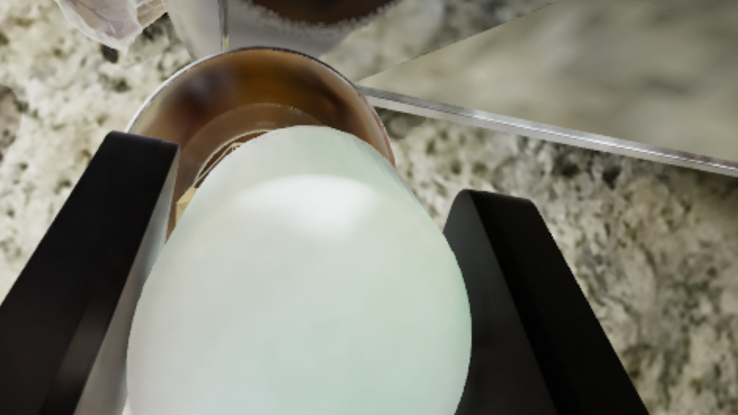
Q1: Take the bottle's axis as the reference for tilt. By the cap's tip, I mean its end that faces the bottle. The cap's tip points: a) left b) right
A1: b

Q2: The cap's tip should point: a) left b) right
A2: a

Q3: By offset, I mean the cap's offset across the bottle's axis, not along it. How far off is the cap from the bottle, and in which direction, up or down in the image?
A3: 0.9 mm down

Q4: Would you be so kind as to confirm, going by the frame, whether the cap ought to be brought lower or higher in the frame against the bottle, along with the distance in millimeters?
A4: Higher, 0.9 mm

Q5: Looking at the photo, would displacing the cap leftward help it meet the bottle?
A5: Yes

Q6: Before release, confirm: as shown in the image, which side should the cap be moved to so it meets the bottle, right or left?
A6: Left

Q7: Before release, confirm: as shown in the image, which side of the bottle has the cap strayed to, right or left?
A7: Right

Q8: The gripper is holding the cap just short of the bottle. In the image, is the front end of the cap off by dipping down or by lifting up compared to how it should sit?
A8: up

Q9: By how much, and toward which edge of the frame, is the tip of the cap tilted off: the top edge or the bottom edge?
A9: 7° toward the top edge

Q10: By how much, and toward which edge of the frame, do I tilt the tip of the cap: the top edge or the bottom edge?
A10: 7° toward the bottom edge
